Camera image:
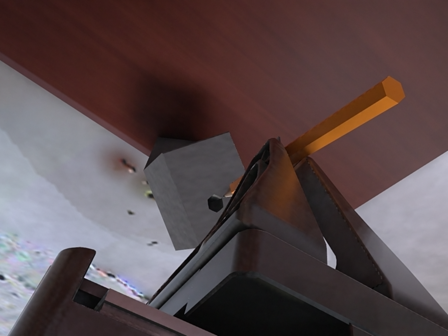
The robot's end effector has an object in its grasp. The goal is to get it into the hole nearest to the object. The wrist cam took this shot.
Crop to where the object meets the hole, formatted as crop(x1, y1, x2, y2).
crop(160, 160, 260, 260)
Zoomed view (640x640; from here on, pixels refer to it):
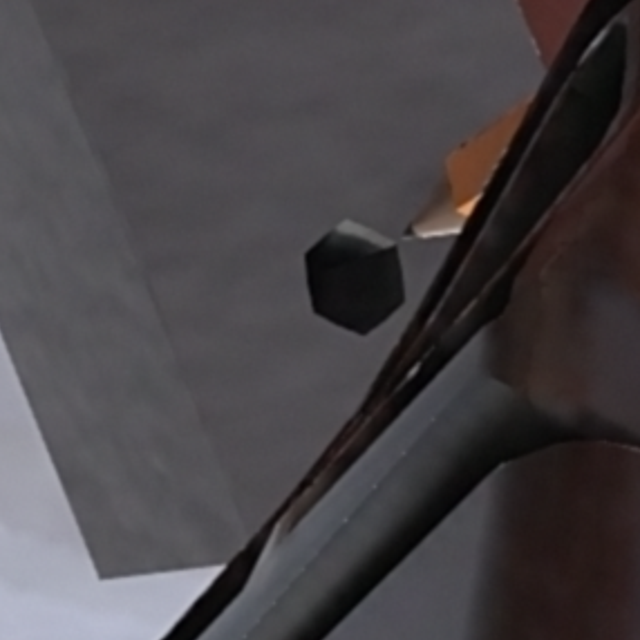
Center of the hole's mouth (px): x=355, y=277
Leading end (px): x=401, y=237
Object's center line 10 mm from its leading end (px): x=453, y=205
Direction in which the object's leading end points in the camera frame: [-0.39, 0.31, 0.87]
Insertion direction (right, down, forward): [-0.42, 0.23, 0.88]
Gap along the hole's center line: 15.1 mm
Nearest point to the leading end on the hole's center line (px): x=430, y=250
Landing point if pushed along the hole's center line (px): x=328, y=266
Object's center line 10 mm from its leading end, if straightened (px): x=456, y=216
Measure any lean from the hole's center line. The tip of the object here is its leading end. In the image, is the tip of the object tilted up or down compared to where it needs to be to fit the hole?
down
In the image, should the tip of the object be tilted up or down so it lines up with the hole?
up
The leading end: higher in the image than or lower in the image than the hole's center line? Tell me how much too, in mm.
Higher, 1.7 mm
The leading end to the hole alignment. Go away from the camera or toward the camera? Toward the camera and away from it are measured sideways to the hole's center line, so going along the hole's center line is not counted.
Away
